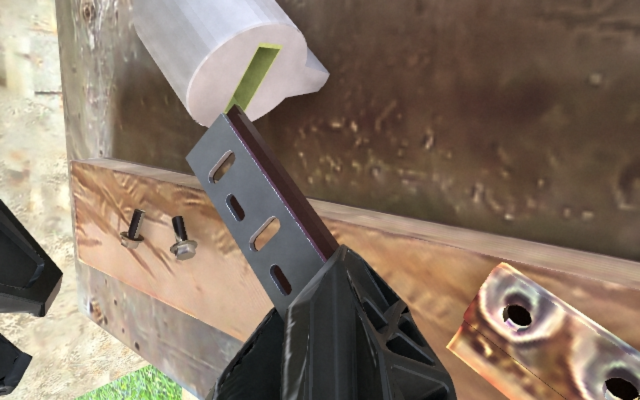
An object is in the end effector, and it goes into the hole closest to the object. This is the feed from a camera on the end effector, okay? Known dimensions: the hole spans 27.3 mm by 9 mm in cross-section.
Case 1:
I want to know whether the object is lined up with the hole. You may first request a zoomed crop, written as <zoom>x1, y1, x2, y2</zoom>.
<zoom>20, 10, 340, 330</zoom>
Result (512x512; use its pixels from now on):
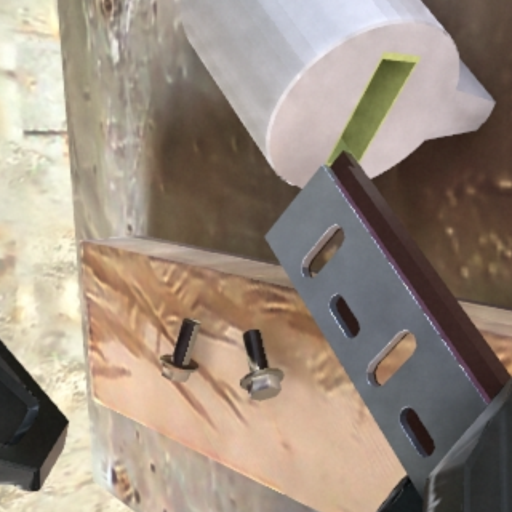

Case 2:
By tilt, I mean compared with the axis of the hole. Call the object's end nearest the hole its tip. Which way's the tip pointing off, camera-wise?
Away from the camera.

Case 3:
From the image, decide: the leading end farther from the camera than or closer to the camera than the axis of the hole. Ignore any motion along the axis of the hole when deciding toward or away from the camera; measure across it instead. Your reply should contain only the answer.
closer

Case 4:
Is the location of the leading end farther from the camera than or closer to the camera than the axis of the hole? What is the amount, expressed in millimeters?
closer, 9 mm

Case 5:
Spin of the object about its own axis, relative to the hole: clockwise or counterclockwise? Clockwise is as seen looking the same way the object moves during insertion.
clockwise

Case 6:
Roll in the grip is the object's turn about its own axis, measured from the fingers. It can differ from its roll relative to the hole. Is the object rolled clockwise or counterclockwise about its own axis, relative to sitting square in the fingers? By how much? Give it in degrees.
clockwise, 5.0 deg

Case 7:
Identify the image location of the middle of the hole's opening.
[369, 114]

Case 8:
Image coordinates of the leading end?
[307, 195]

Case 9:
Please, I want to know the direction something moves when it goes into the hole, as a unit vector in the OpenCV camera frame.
[-0.56, -0.77, 0.31]

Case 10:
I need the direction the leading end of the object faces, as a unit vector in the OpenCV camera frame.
[-0.54, -0.74, 0.40]

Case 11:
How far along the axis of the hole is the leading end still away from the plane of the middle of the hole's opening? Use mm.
14 mm

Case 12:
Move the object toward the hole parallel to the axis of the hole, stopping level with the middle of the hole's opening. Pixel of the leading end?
[273, 145]
